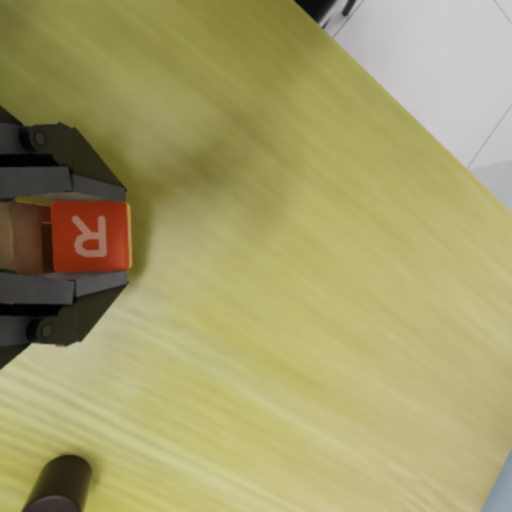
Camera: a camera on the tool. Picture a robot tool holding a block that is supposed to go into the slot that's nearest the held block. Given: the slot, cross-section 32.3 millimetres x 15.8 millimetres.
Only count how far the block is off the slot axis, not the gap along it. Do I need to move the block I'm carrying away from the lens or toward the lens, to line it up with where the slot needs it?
I need to move it away from the lens.

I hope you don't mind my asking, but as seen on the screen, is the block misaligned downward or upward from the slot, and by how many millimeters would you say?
Upward, 10 mm

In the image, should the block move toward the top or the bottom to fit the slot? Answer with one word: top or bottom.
bottom

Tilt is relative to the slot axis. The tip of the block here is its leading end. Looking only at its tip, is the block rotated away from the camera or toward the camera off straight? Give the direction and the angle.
Toward the camera, 12°

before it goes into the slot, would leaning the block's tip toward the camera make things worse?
yes
